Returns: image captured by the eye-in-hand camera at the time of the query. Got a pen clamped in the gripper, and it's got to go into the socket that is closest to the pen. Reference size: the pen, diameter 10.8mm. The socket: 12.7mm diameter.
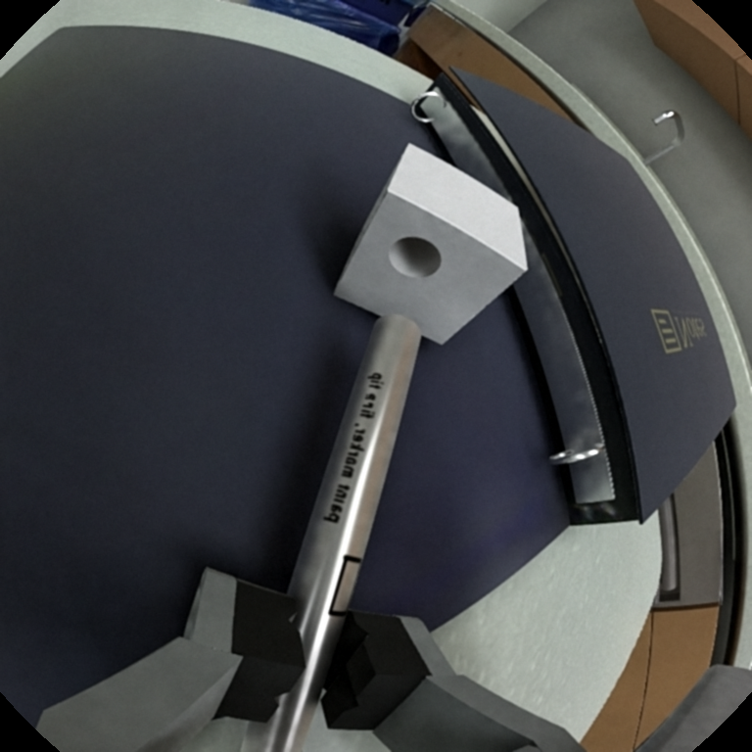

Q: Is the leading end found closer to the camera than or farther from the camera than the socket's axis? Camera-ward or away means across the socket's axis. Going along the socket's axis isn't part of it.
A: Farther

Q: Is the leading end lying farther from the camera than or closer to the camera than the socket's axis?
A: Farther

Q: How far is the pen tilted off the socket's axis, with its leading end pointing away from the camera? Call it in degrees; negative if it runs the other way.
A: 0

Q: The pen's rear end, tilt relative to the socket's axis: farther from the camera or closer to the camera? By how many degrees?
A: 0 degrees

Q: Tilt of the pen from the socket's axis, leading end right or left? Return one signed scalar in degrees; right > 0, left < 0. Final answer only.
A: 2

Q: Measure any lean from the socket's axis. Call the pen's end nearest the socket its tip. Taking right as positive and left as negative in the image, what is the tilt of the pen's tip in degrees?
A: 2°
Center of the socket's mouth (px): [414, 258]
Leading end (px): [398, 327]
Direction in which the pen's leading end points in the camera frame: [0.26, -0.84, 0.48]
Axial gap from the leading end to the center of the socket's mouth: 16.2 mm
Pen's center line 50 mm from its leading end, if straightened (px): [340, 559]
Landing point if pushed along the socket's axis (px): [410, 279]
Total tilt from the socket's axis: 2 degrees
